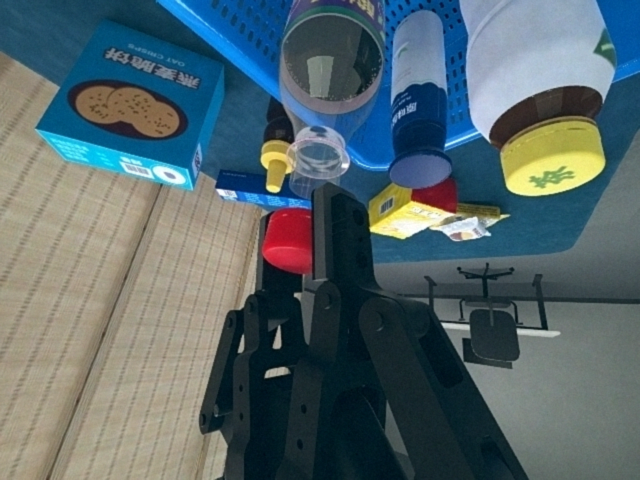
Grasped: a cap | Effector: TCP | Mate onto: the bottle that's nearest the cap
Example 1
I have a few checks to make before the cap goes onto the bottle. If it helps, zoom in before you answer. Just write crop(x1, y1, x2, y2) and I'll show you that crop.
crop(180, 80, 380, 280)
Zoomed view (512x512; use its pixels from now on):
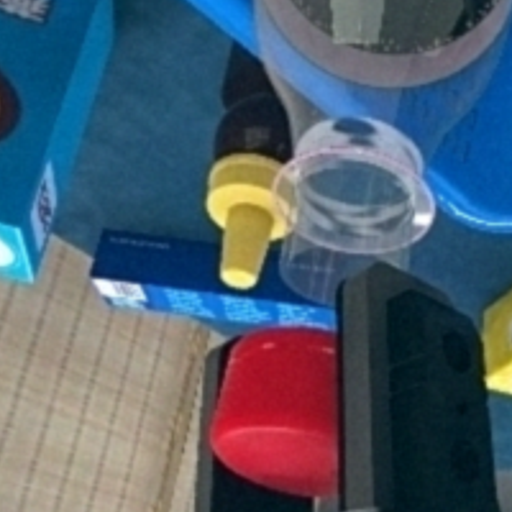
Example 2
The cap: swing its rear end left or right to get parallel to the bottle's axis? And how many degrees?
3° right
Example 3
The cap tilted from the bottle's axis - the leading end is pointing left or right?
right
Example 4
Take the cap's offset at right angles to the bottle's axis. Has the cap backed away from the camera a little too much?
No
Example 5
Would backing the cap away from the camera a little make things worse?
No
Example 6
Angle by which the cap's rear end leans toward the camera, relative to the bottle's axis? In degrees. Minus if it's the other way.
8
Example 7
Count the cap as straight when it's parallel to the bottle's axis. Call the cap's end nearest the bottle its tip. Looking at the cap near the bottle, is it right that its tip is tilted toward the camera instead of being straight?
No
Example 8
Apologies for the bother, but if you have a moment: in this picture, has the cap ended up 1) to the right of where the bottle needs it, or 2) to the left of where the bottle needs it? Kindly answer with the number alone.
2
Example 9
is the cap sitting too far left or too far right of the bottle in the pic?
too far left
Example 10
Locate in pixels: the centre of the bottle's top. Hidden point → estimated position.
(342, 278)
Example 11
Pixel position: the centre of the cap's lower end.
(317, 377)
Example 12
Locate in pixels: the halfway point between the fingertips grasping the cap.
(323, 357)
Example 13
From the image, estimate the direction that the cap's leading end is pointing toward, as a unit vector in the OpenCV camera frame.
[0.16, -0.87, 0.47]
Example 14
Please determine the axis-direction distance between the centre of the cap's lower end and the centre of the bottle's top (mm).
23.8
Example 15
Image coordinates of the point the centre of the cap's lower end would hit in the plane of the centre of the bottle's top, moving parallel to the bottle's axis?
(335, 259)
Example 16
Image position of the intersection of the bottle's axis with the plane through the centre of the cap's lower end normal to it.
(326, 391)
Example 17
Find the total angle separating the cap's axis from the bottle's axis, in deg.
9
